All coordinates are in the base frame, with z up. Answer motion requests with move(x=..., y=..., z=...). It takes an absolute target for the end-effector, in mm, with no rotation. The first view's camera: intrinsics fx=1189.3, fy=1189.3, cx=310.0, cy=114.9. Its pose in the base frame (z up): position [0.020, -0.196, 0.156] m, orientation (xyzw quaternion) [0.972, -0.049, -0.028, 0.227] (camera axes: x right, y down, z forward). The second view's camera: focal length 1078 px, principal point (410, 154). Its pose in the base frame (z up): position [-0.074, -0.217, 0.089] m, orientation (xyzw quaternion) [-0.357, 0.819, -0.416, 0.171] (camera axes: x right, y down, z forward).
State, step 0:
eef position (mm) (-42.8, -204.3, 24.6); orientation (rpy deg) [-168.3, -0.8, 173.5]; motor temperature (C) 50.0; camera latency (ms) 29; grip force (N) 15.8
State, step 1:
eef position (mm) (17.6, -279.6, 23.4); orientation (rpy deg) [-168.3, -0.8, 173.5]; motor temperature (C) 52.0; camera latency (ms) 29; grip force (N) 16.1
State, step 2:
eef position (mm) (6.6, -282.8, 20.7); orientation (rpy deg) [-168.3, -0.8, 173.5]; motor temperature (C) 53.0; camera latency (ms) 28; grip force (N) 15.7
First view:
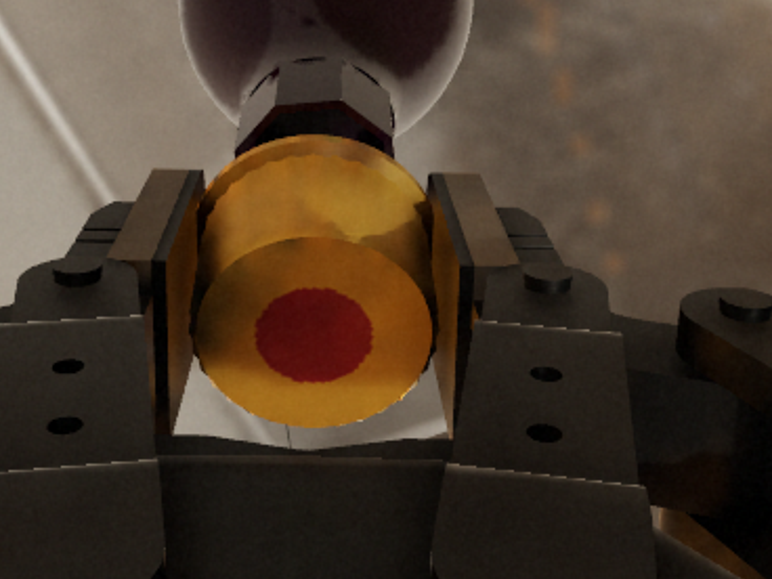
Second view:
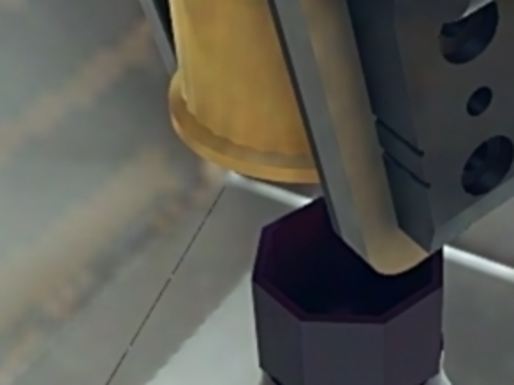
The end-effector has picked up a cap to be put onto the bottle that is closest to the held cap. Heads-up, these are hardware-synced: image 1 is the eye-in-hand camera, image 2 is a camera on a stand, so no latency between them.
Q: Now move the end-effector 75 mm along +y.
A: move(x=6.6, y=-207.8, z=20.7)
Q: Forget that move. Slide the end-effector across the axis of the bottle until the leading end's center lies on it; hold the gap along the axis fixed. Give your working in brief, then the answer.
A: Now at (6.6, -282.8, 20.7)
Move by (-0.8, -3.6, 0.0)
x: 6.6 - 0.8 = 5.8
y: -282.8 - 3.6 = -286.4
z: 20.7 + 0.0 = 20.7
Answer: move(x=5.8, y=-286.4, z=20.7)
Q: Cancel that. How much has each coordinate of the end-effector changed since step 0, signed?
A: (49.4, -78.5, -3.9)
